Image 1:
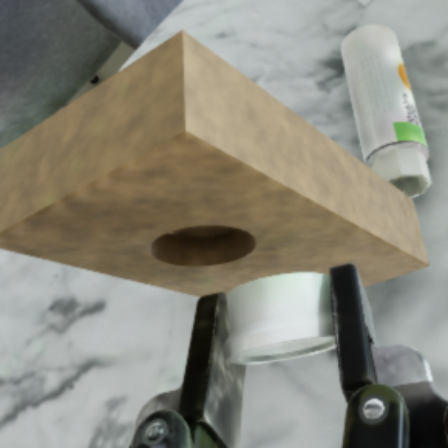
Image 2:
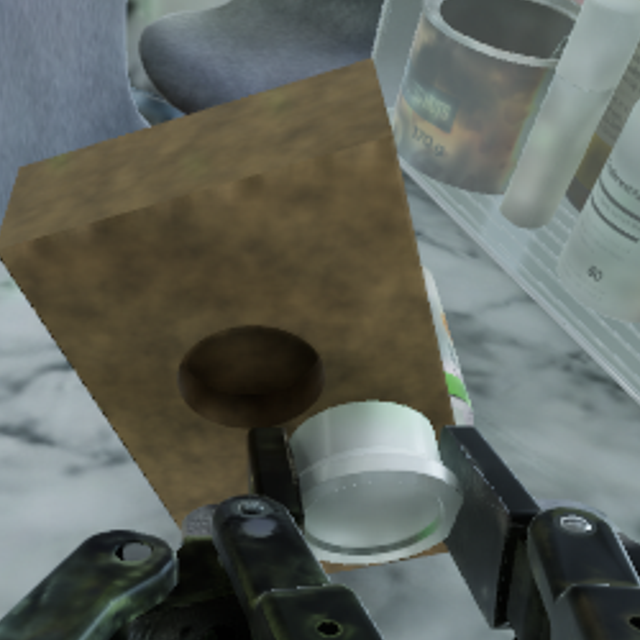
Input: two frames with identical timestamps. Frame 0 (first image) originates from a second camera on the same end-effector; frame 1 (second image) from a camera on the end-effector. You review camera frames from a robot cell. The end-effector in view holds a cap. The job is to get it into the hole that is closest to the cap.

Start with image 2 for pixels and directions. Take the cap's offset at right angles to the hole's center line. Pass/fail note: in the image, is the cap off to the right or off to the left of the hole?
Off to the right
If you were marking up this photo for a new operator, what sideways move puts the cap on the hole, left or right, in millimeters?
Left, 21 mm
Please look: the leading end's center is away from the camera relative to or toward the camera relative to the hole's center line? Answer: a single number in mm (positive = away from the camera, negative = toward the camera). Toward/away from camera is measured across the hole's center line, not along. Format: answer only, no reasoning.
4
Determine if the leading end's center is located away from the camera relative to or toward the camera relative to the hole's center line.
away
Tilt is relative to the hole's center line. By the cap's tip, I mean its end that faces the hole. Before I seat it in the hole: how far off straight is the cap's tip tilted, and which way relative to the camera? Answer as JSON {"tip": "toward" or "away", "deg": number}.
{"tip": "toward", "deg": 5}
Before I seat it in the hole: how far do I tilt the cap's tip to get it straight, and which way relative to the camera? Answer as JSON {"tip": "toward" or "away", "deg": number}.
{"tip": "away", "deg": 5}
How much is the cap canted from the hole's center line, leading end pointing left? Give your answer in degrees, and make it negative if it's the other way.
1
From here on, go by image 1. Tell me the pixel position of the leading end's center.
[279, 288]
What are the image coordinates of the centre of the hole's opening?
[204, 247]
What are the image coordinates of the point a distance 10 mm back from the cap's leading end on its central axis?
[284, 324]
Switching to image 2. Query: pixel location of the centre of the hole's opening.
[251, 380]
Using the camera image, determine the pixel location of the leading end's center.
[360, 445]
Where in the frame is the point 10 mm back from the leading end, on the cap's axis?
[366, 489]
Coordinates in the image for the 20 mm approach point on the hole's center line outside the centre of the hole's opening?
[253, 455]
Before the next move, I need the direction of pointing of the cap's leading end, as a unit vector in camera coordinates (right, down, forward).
[-0.03, -0.77, 0.64]
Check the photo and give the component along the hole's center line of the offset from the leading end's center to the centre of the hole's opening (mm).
16 mm
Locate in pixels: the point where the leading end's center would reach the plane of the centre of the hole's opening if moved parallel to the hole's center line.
[351, 385]
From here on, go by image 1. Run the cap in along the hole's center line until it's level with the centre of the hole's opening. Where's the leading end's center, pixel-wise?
[273, 233]
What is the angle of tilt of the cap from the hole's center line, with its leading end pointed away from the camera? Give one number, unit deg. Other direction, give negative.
-4
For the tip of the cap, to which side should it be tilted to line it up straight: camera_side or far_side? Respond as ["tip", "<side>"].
["tip", "far_side"]
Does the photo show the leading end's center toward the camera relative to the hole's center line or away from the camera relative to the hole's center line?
toward
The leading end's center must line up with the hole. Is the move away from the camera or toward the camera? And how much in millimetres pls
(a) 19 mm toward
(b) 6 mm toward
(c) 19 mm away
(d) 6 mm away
d
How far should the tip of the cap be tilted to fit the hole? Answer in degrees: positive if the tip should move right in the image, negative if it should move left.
+3°
